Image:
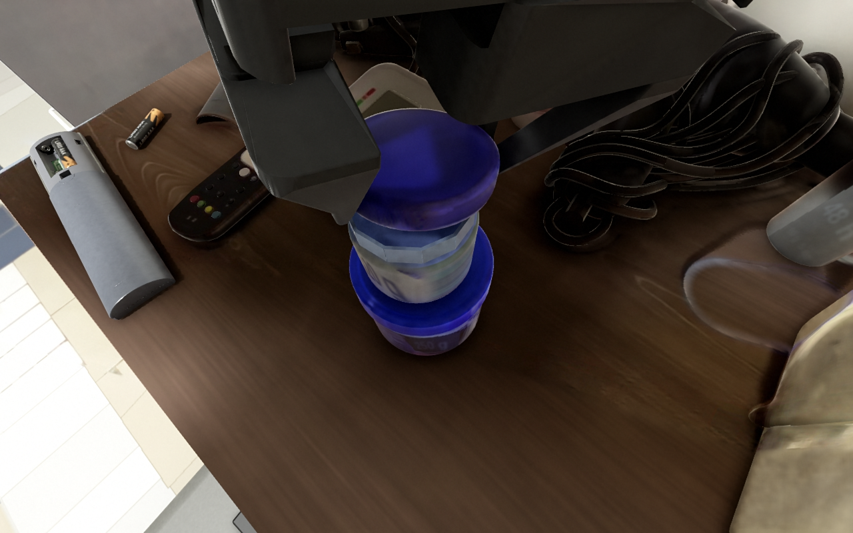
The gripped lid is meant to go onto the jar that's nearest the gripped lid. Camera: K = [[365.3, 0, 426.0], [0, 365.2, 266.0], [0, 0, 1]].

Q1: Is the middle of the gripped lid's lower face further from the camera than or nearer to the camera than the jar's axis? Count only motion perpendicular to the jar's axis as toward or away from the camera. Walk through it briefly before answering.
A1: Lower end at (415, 178), jar at (409, 192)
Gap along the axis ≈ 6.4 mm
Pushed straight on, it lands at (416, 189)
Its miss has a component of 2.5 px further from the camera
Scale that way ≈ 1.99 px/mm
Offset = 2.5 / 1.99 = 1.3 mm
So: Further

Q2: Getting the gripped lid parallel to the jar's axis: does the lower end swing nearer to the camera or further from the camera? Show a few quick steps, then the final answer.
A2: Lower end at (415, 178)
10 mm back along its center line: (416, 156)
If it were straight, that would be at (414, 160)
The difference has a component of 3.6 px further from the camera
At about 2.08 px/mm, that's 3.6 / 2.08 = 1.7 mm
Its tail end leans asin(1.7 / 10) = 10° that way, so its lower end points nearer to the camera
So: Further

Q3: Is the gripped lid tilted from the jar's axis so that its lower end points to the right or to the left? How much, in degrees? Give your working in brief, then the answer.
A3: Lower end at (415, 178)
10 mm back along its center line: (416, 156)
If it were straight, that would be at (414, 160)
The difference has a component of 3.1 px to the right
At about 2.78 px/mm, that's 3.1 / 2.78 = 1.1 mm
Its tail end leans asin(1.1 / 10) = 6° that way, so its lower end points to the left
So: 6 deg left
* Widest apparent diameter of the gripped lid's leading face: 152 px
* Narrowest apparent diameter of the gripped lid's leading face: 98 px
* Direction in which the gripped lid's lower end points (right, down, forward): [-0.05, 0.61, 0.79]
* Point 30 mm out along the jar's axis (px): (402, 133)
